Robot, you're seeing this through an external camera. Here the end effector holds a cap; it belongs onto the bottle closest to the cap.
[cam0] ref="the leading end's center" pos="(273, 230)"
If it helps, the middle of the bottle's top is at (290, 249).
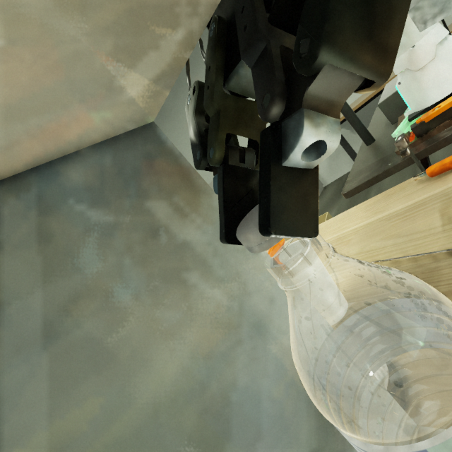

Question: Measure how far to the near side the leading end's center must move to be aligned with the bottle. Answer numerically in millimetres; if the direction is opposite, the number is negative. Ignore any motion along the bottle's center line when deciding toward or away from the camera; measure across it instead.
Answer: 8.5
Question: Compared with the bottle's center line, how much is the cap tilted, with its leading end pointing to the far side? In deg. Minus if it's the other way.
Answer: 9
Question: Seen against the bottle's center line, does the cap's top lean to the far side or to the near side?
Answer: near side
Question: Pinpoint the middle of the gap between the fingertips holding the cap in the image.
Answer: (264, 243)
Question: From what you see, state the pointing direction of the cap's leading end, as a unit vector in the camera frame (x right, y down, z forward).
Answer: [0.67, 0.70, 0.25]
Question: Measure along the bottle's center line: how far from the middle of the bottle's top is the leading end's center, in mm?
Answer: 8.2 mm
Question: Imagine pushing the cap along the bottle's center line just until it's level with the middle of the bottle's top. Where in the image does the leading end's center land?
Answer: (285, 244)
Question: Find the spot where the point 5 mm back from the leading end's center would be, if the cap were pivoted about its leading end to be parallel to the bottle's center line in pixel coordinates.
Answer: (265, 221)
